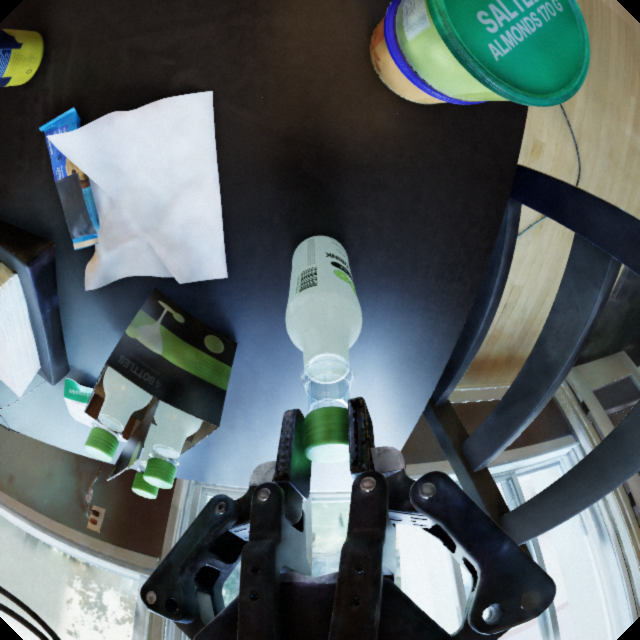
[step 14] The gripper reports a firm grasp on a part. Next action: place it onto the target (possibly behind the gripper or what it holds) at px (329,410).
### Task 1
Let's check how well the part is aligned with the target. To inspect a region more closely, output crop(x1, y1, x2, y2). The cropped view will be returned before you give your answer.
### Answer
crop(290, 380, 390, 480)
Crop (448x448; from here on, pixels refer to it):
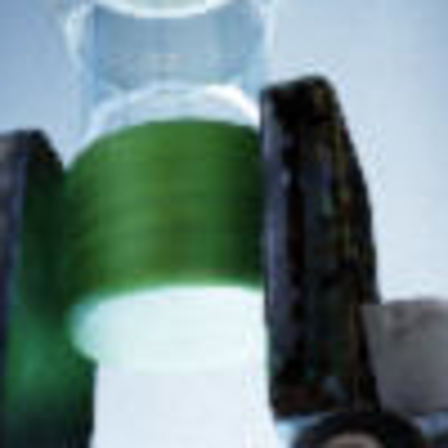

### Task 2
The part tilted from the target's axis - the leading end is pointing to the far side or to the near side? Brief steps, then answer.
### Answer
If it were straight, the part would be seen about 56° from end-on
It's seen about 60° from end-on
Its tail end leans 60 - 56 = 4° to the far side, so its leading end points to the near side
Answer: near side
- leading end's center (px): (183, 180)
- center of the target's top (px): (177, 138)
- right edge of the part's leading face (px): (306, 173)
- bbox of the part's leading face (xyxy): [60, 114, 306, 236]
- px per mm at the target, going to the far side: 5.5
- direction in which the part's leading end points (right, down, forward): [-0.01, -0.65, 0.76]
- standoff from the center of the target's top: 3.7 mm
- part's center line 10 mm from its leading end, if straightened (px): (188, 261)
